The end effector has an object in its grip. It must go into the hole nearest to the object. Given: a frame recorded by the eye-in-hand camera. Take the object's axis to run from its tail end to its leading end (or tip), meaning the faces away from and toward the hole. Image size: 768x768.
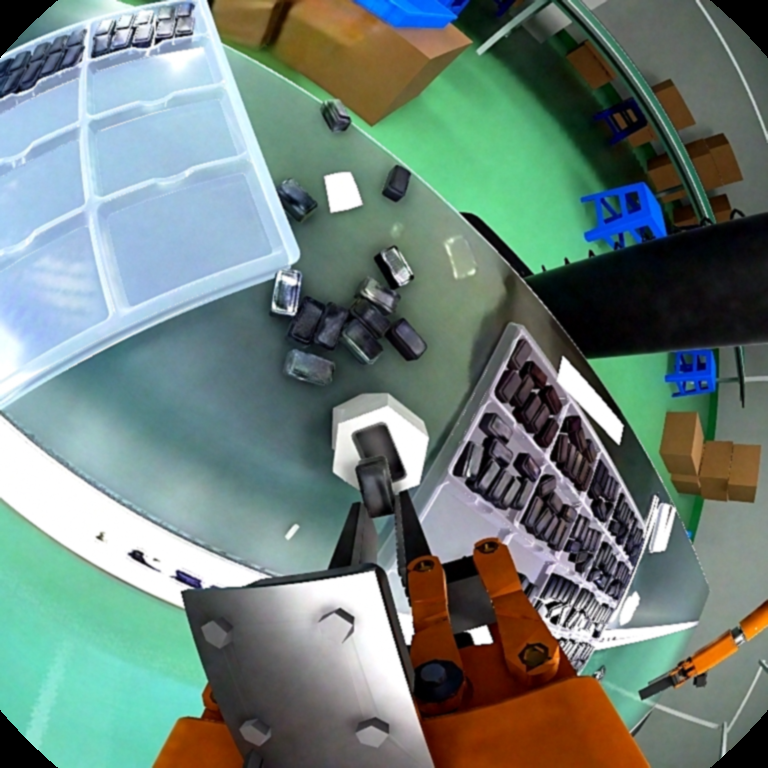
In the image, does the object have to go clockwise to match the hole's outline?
No.
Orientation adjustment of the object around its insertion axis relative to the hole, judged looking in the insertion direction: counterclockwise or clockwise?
counterclockwise
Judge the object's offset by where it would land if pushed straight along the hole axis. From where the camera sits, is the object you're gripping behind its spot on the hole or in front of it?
Behind
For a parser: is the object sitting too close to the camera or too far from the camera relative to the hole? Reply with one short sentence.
It is too far from the camera.
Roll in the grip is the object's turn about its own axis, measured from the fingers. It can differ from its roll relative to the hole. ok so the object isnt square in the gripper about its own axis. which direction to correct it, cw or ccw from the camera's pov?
ccw
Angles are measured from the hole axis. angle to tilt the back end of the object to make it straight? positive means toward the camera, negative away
-9°
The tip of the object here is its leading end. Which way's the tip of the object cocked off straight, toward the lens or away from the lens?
Away
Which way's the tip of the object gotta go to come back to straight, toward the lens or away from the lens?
Toward
